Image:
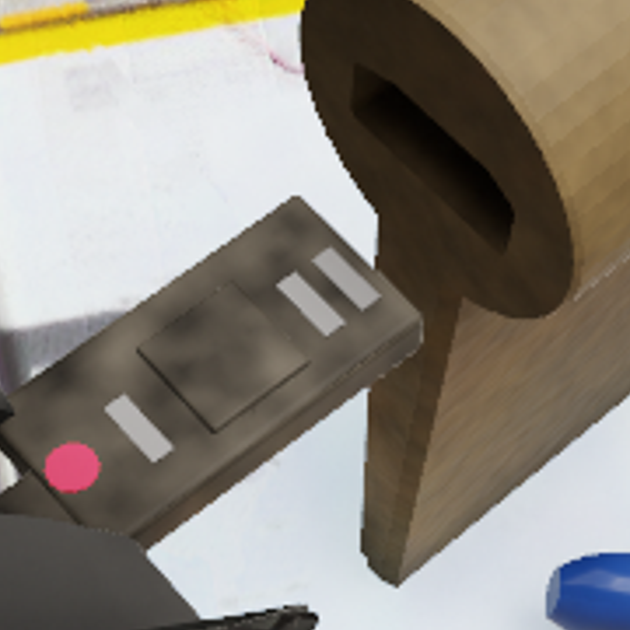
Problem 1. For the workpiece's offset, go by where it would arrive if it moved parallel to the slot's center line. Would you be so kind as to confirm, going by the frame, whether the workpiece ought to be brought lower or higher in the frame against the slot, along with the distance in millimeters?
Higher, 3.3 mm
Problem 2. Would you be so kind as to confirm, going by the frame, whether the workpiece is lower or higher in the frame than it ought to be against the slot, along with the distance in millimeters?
Lower, 3.3 mm
